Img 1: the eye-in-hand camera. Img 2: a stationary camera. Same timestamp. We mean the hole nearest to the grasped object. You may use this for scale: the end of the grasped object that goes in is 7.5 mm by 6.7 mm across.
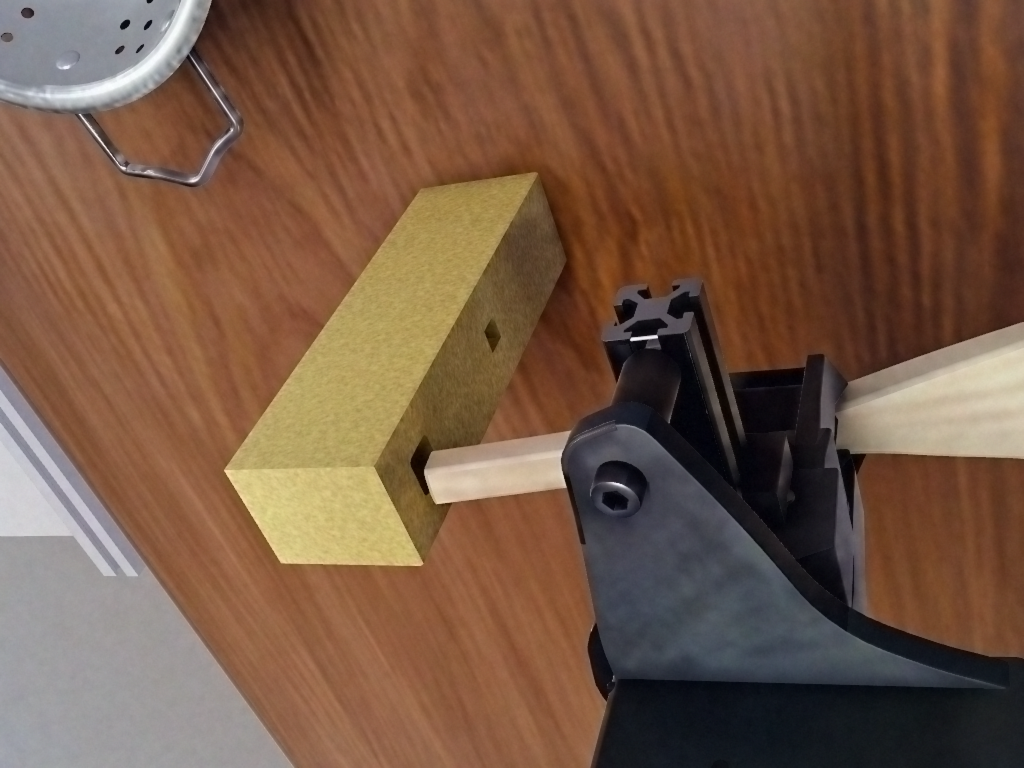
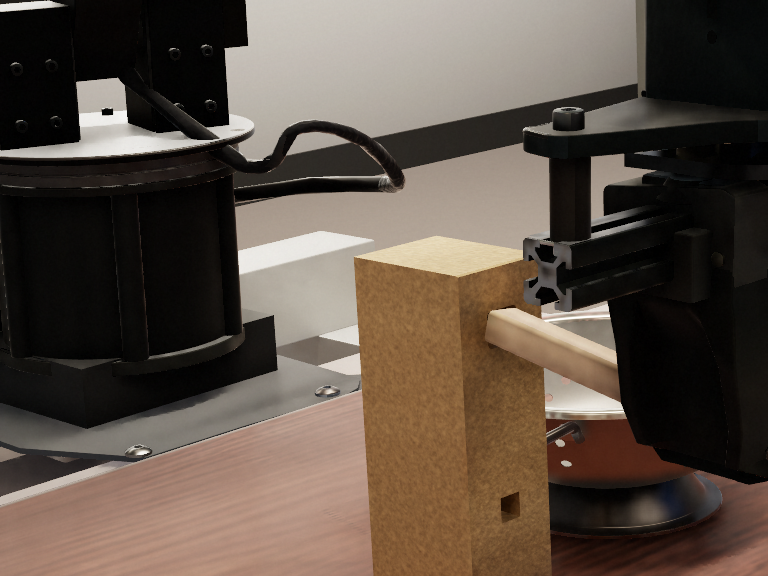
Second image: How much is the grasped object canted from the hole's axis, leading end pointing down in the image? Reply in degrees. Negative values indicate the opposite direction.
-9

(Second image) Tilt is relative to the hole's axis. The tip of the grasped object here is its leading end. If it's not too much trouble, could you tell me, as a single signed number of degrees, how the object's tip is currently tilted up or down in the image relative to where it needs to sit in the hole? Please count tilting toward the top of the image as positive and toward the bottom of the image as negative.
+9°

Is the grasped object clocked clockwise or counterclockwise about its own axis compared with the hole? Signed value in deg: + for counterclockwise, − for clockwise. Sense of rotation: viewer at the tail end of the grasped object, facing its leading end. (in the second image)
-7

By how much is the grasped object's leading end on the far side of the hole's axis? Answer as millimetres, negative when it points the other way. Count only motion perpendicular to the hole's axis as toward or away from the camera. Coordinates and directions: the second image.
-2.2

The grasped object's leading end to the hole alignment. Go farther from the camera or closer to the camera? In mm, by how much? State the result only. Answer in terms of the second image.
farther, 2.2 mm

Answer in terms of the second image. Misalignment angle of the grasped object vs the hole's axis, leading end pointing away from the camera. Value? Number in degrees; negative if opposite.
-3

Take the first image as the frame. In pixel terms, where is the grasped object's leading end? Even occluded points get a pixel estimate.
(430, 478)

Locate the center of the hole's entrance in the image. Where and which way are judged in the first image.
(425, 465)

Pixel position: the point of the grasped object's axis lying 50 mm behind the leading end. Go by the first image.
(720, 441)

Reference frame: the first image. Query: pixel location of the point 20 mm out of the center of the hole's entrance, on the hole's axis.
(531, 462)

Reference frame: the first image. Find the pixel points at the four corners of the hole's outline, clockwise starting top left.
(424, 432), (441, 467), (426, 498), (408, 462)

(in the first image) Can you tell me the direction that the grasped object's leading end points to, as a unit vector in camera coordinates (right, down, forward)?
[-0.94, 0.14, 0.30]

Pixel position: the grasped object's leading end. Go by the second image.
(498, 323)

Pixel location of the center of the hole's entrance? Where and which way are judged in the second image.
(502, 326)

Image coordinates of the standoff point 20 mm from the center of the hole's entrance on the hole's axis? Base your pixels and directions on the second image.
(578, 342)

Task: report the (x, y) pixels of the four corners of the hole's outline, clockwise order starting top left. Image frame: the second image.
(486, 312), (516, 303), (518, 340), (488, 350)

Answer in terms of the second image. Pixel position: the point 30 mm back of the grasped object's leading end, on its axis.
(612, 372)

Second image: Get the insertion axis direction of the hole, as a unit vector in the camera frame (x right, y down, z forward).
[-0.67, -0.14, 0.73]

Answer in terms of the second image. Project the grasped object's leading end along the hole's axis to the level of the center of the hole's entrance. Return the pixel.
(495, 322)

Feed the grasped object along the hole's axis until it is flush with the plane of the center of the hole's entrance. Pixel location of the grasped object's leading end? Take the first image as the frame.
(426, 478)

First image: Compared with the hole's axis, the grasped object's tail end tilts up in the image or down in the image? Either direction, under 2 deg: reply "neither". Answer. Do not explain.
up

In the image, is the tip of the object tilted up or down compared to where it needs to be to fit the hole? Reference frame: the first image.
down
